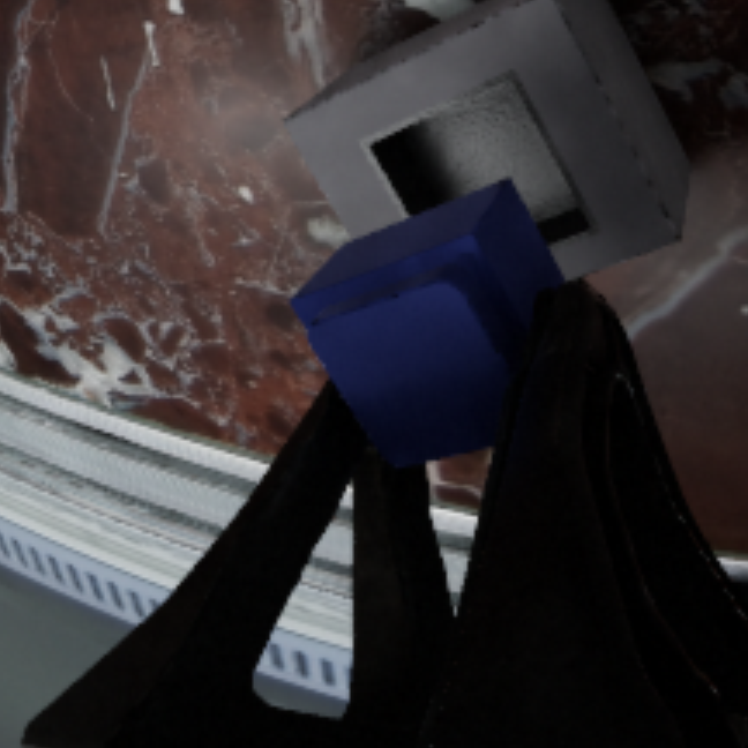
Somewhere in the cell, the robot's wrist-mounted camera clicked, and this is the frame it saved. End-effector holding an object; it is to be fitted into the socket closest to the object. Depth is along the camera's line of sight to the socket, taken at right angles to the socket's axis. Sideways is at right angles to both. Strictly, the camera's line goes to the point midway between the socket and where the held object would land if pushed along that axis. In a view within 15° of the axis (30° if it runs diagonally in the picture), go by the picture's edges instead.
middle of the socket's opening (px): (477, 186)
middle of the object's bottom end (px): (470, 297)
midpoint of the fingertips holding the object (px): (478, 345)
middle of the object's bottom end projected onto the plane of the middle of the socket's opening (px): (523, 198)
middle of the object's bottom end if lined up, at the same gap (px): (415, 282)
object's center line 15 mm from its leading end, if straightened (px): (441, 351)
